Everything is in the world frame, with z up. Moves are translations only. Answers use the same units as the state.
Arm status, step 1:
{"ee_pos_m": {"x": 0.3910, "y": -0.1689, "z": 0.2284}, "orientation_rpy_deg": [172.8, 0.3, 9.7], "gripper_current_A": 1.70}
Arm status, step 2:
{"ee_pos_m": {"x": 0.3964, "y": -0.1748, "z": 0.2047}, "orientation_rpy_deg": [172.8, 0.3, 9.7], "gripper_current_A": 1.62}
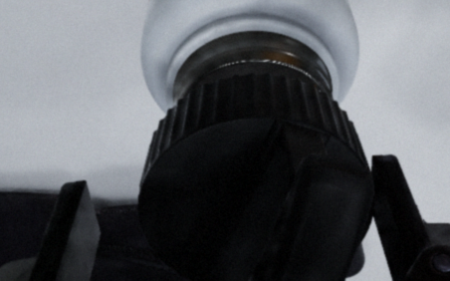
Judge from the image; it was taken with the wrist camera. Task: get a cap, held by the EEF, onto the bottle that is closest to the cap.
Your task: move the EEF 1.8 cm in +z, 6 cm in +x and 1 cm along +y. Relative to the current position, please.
{"x": 0.0600, "y": 0.0100, "z": 0.0180}
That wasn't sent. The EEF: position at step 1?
{"x": 0.3910, "y": -0.1689, "z": 0.2284}
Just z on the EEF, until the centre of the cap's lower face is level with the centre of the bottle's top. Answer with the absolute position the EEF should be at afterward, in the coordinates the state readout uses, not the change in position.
{"x": 0.3964, "y": -0.1748, "z": 0.1794}
